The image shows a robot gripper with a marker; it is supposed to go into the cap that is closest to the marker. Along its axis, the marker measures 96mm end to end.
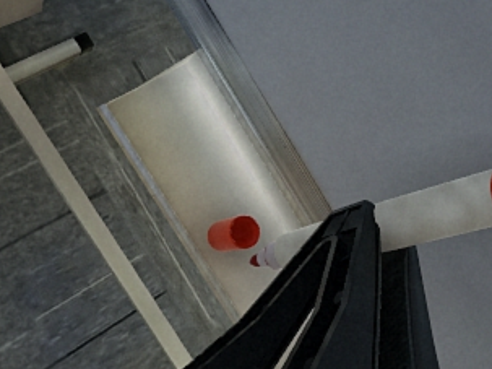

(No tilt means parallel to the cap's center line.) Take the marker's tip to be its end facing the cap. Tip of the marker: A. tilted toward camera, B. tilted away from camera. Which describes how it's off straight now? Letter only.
A

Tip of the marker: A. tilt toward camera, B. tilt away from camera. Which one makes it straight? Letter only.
B

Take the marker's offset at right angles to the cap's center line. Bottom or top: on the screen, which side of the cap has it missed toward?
bottom

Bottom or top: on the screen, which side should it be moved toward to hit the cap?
top

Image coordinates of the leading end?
(251, 262)

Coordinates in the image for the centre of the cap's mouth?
(244, 231)

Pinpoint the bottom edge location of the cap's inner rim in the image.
(246, 246)

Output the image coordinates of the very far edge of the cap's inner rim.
(257, 230)

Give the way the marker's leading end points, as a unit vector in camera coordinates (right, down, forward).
[-0.56, 0.24, 0.79]

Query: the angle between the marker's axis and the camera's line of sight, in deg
33.1 deg

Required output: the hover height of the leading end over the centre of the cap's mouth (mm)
1.1 mm

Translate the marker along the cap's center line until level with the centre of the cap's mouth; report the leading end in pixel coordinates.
(249, 262)

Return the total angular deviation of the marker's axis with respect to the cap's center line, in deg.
12.8 deg
